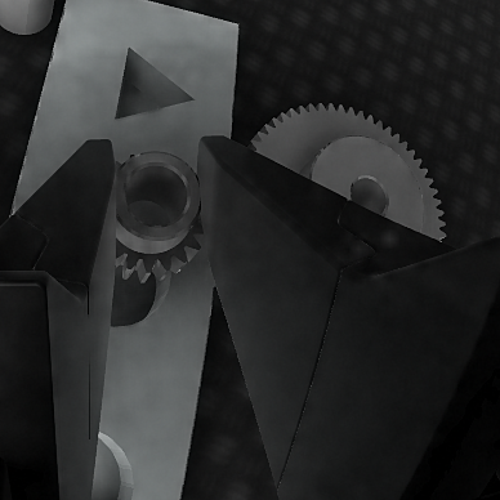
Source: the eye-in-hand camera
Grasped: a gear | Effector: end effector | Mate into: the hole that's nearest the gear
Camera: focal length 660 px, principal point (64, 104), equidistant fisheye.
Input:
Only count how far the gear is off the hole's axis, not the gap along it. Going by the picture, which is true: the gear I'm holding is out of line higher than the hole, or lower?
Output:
higher
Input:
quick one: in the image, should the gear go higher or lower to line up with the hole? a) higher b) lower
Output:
b
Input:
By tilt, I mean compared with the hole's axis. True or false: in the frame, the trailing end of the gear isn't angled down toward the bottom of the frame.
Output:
False
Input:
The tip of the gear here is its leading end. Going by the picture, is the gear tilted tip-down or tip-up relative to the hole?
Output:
tip-up
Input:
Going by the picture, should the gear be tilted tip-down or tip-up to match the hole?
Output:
tip-down
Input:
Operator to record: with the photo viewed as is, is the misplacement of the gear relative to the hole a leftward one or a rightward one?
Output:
Rightward
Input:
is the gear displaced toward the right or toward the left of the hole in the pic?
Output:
toward the right
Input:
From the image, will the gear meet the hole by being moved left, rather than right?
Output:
Yes
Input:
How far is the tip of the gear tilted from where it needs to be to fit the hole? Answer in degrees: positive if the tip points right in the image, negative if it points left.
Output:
+7°
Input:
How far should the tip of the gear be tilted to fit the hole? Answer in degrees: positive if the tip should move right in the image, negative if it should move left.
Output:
-7°
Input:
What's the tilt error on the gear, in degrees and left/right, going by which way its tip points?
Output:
7° right
